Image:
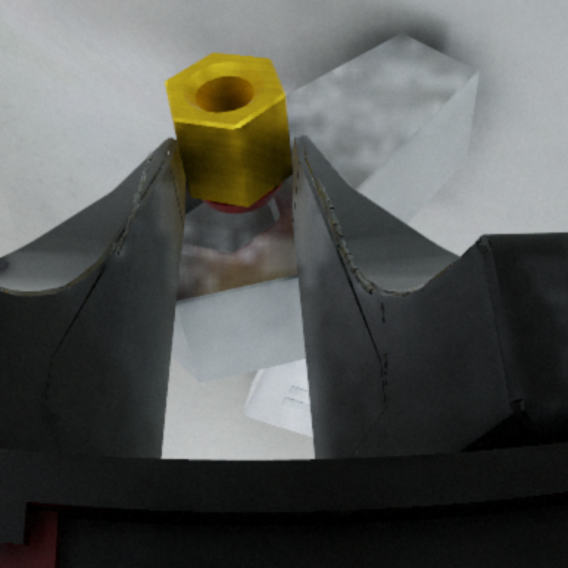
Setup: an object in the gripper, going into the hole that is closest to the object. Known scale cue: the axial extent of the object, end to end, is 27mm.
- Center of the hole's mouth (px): (220, 206)
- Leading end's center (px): (239, 183)
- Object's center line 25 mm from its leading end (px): (224, 94)
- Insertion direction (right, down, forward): [0.08, 0.71, 0.70]
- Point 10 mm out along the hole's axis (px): (214, 173)
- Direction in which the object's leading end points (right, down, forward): [0.10, 0.70, 0.71]
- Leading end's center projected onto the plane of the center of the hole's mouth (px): (240, 192)
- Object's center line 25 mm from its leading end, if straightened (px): (226, 93)

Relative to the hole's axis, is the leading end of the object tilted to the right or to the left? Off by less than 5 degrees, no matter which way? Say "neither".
neither

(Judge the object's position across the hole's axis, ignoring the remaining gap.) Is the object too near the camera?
No

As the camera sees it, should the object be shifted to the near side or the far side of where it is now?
the near side
